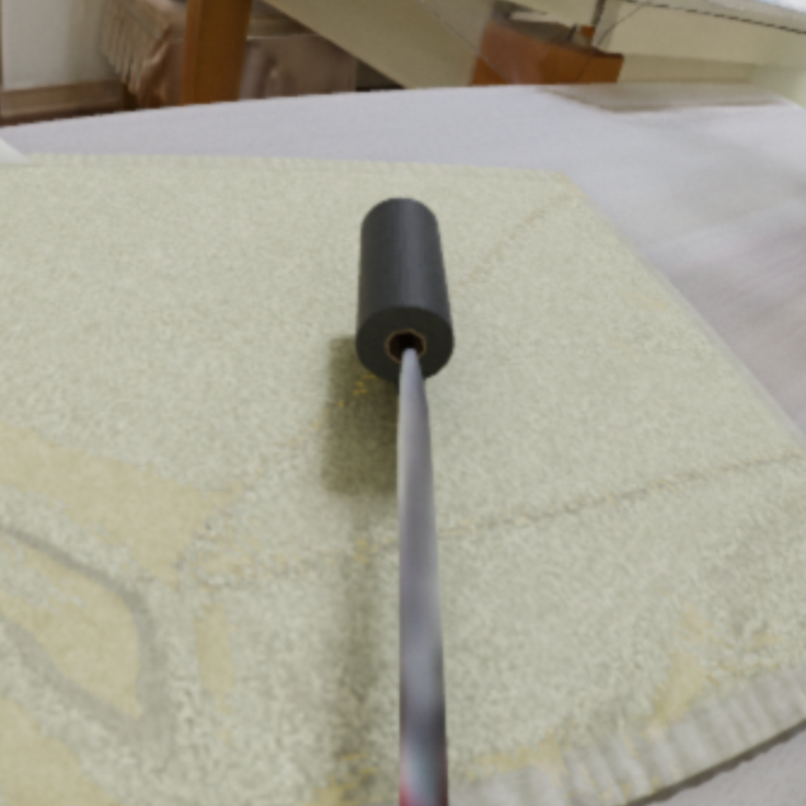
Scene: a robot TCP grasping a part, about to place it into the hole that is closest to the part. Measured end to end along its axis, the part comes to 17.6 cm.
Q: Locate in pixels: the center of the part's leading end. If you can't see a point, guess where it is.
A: (409,352)

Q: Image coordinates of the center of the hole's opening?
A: (405,346)

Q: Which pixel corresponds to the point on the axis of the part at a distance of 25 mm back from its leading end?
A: (412,442)

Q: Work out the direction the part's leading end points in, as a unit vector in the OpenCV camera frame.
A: [0.06, -0.53, 0.85]

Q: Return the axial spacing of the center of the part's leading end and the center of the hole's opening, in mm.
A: 7.3

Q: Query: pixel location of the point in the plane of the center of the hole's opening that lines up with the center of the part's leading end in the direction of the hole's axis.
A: (408,330)

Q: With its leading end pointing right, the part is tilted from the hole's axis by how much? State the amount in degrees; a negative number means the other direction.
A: 1

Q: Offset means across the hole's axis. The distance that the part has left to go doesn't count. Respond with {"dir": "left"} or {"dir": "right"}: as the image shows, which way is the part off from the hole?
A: {"dir": "right"}

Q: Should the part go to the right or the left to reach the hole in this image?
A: The left

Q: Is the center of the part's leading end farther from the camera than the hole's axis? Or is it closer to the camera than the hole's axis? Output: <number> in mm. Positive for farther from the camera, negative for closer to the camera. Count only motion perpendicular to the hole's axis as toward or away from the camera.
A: -4.2

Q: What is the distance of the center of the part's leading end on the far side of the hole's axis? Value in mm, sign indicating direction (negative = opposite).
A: -4.2
